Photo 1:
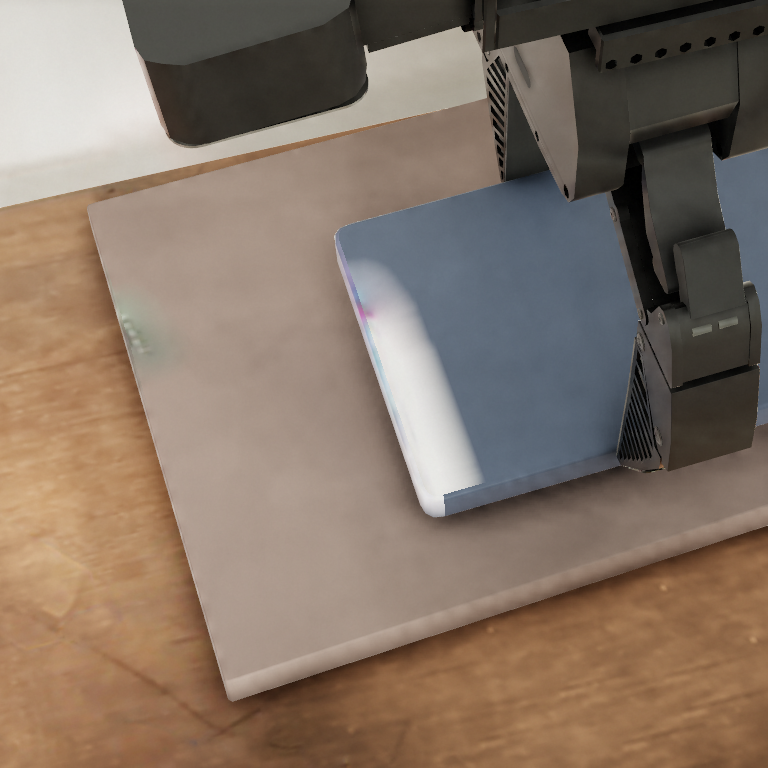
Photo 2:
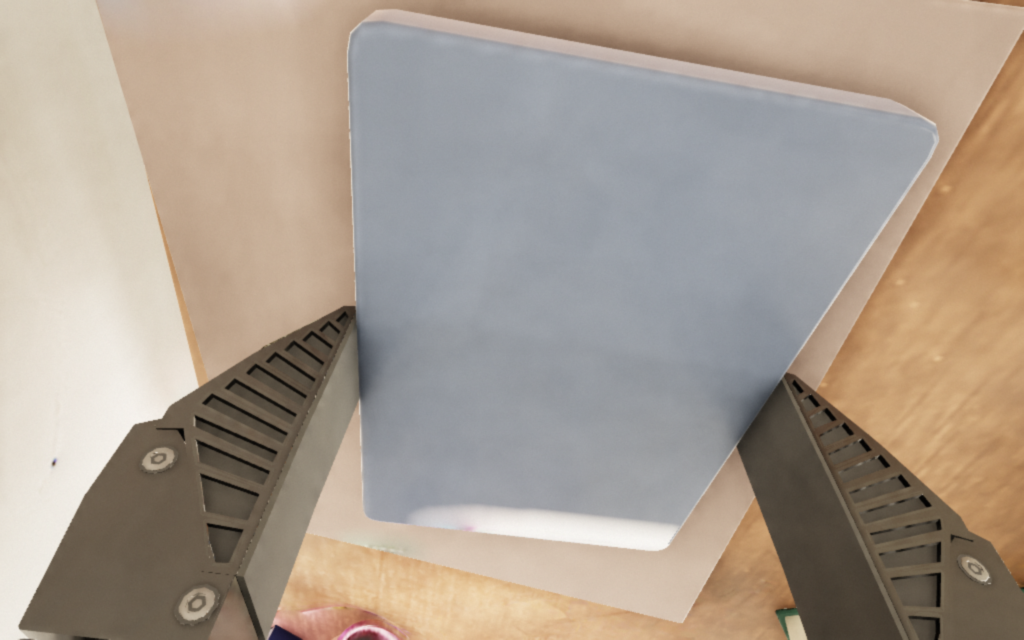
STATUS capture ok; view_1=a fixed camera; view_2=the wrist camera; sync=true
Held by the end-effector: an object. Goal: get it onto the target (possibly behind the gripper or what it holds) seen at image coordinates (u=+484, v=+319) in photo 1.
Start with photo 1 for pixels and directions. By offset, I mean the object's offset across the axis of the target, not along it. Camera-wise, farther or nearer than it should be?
Nearer
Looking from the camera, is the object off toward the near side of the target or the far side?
Near side
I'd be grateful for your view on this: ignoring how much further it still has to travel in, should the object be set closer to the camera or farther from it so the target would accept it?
farther
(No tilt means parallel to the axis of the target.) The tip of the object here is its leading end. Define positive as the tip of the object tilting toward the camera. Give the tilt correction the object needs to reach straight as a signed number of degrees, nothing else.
9
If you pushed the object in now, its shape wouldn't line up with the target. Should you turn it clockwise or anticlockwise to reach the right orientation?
Turn it anticlockwise.
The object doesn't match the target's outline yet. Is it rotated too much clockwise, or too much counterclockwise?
It's rotated too much clockwise.
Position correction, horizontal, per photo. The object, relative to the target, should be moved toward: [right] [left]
Left
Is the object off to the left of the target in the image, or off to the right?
It's off to the right.
